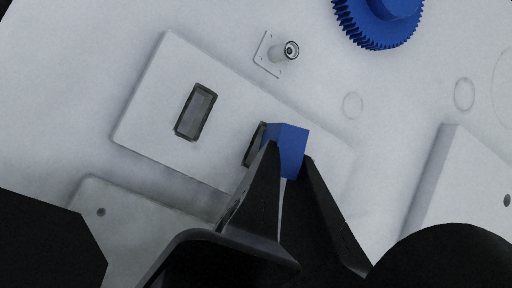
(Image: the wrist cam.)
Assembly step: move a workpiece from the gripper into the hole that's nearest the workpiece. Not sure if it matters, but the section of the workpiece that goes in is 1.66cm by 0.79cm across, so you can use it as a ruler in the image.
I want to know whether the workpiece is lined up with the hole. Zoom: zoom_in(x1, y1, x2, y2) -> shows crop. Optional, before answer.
zoom_in(210, 70, 330, 190)
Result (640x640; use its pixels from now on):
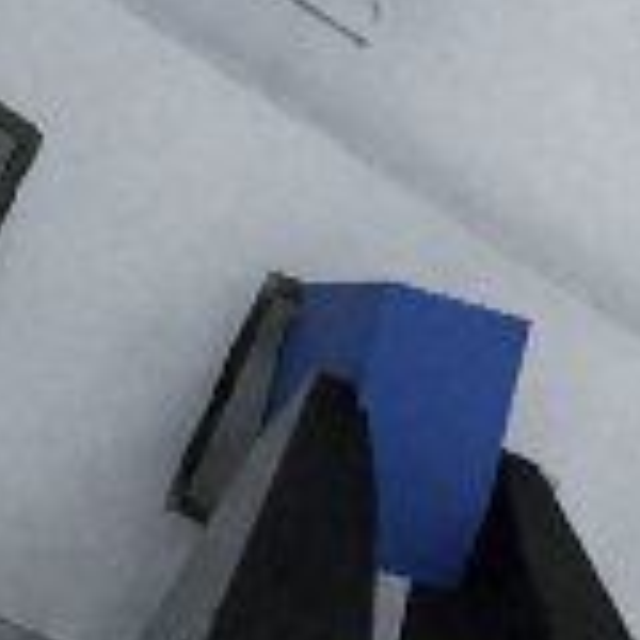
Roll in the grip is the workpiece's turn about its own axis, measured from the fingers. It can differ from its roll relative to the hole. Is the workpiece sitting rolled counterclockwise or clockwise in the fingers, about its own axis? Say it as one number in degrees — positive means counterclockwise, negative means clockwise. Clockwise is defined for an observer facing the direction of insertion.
9
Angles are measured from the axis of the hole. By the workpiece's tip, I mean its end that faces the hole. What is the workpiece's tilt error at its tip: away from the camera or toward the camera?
The tip is off by 11° away from the camera.
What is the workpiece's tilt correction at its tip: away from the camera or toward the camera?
The tip needs 11° toward the camera.
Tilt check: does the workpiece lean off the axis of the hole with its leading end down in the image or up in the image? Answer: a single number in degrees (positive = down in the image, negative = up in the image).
0
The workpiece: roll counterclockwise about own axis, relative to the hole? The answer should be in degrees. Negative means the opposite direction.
12
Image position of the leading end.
x=306, y=421
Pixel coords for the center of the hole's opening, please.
x=283, y=420
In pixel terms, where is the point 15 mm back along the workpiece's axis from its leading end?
x=372, y=430
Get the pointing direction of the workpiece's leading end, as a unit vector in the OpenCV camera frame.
[-0.32, -0.03, 0.95]
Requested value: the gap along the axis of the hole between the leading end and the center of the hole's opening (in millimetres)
3.6
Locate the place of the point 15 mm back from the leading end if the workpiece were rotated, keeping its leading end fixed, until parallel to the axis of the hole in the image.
x=404, y=436
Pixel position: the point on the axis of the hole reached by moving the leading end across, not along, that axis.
x=304, y=424
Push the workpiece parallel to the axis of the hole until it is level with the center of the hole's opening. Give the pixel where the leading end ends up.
x=285, y=418
